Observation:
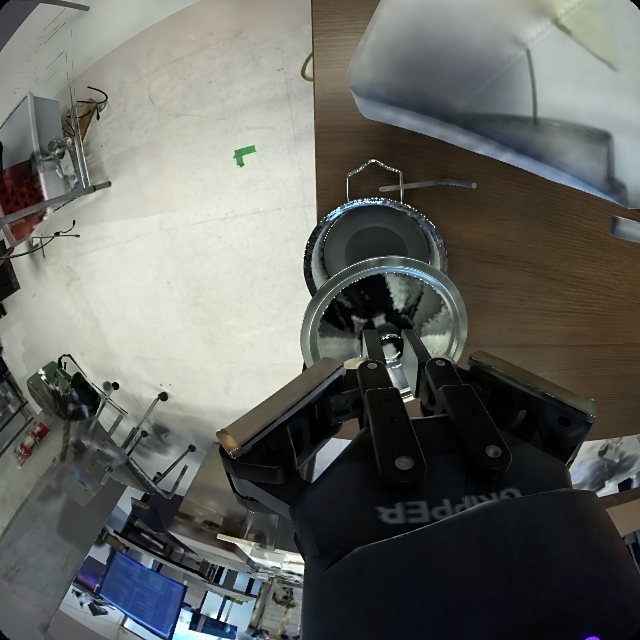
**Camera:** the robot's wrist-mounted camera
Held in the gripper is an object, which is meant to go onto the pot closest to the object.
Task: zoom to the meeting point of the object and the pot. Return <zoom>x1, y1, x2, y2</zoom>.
<zoom>260, 160, 560, 460</zoom>
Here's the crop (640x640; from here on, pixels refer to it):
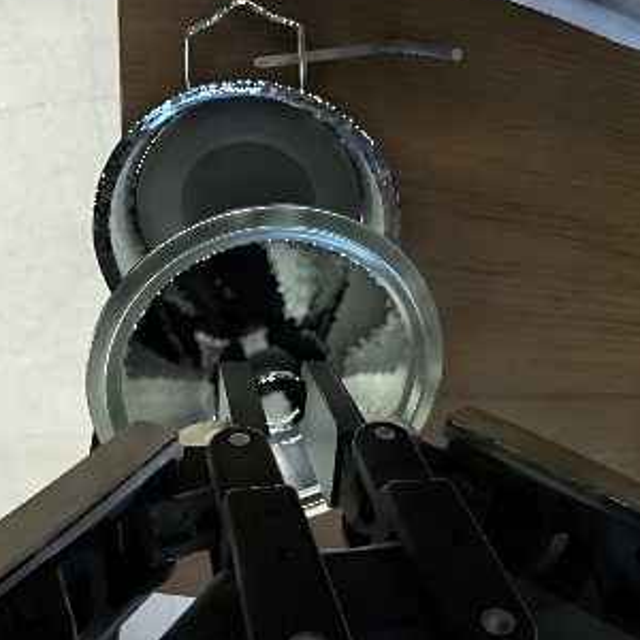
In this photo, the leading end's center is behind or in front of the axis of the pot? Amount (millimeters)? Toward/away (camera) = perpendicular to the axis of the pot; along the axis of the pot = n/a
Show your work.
Leading end at (269, 381), pot at (246, 238)
Gap along the axis ≈ 45.3 mm
Pushed straight on, it lands at (269, 304)
Its miss has a component of 66.1 px away from the viewer
Scale that way ≈ 2.83 px/mm
Offset = 66.1 / 2.83 = 23.4 mm
=> Behind, 23.4 mm
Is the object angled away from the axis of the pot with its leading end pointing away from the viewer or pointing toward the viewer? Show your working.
Leading end at (269, 381)
10 mm back along its center line: (276, 400)
If it were straight, that would be at (269, 403)
The difference has a component of 2.5 px toward the viewer
At about 3.16 px/mm, that's 2.5 / 3.16 = 0.8 mm
Its back end leans asin(0.8 / 10) = 5° that way, so its leading end points away from the viewer
=> Away
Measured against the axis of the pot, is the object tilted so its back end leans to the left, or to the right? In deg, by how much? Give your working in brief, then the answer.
Leading end at (269, 381)
10 mm back along its center line: (276, 400)
If it were straight, that would be at (269, 403)
The difference has a component of 6.5 px to the right
At about 3.86 px/mm, that's 6.5 / 3.86 = 1.7 mm
Its back end leans asin(1.7 / 10) = 10° that way, so its leading end points to the left
=> Right, 10°
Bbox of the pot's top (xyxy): [92, 80, 402, 371]
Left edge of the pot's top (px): (91, 237)
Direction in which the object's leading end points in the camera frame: [0.02, -0.44, 0.90]
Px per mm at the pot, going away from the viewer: 3.0
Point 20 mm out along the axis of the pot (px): (244, 263)
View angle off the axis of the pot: 21°
